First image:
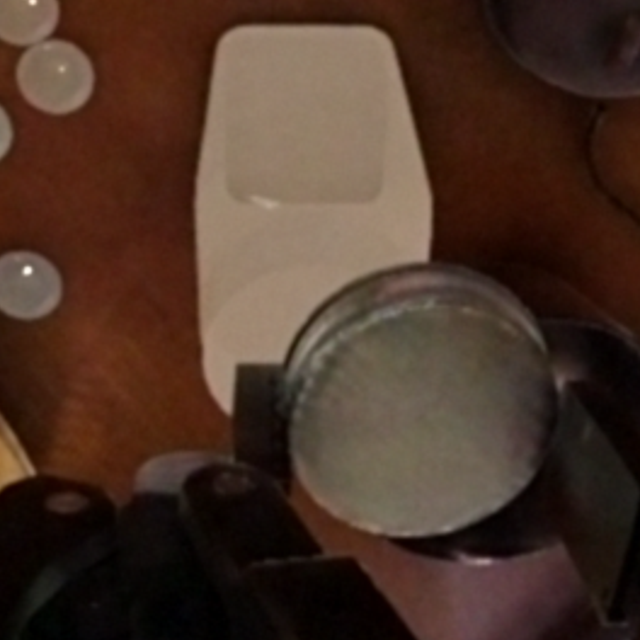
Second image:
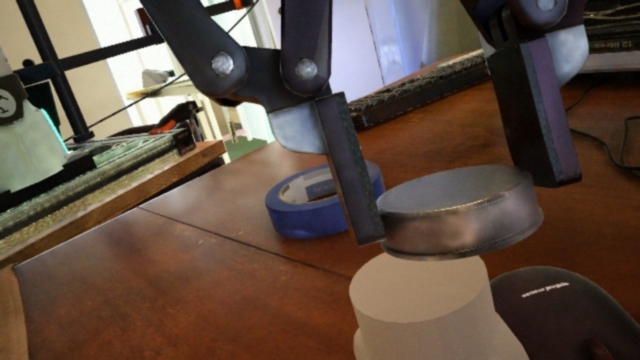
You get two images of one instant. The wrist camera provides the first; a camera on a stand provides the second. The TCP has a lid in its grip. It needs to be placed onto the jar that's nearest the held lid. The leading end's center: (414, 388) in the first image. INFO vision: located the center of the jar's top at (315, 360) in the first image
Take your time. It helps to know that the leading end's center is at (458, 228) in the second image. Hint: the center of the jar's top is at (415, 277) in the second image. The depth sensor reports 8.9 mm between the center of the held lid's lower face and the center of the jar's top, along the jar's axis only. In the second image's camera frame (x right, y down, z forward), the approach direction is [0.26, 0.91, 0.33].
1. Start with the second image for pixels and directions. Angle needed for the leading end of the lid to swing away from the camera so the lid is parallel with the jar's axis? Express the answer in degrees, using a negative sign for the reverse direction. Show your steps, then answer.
Leading end at (458, 228)
10 mm back along its center line: (450, 193)
If it were straight, that would be at (452, 195)
The difference has a component of 2.5 px further from the camera
At about 1.55 px/mm, that's 2.5 / 1.55 = 1.6 mm
Its back end leans asin(1.6 / 10) = 9° that way, so its leading end points nearer to the camera
So: +9
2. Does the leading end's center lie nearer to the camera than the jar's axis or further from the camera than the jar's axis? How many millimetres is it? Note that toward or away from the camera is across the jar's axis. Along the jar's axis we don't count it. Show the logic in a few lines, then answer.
The second image: leading end at (458, 228), jar at (415, 277)
The first image: leading end at (414, 388), jar at (315, 360)
Let g be the gap along the axis, d the offset away from the second image's camera, and s the offset to the right in the second image
s ≈ 14.2 mm
In the second image it looks 10.5 mm out along the axis: 0.84 g + 0.53 d - 0.03 s = 10.5
In the first image it looks 5.0 mm out along the axis: 0.63 g - 0.72 d + 0.29 s = 5.0
Solving: g = 8.9 mm, d = 6.5 mm
So: 6.5 mm further
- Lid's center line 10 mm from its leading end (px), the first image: (423, 422)
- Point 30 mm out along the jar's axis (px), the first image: (320, 490)
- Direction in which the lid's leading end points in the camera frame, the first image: [0.02, -0.49, 0.87]
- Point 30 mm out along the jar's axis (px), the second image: (391, 178)
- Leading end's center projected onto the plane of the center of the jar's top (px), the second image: (464, 256)
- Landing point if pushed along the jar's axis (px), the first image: (408, 353)
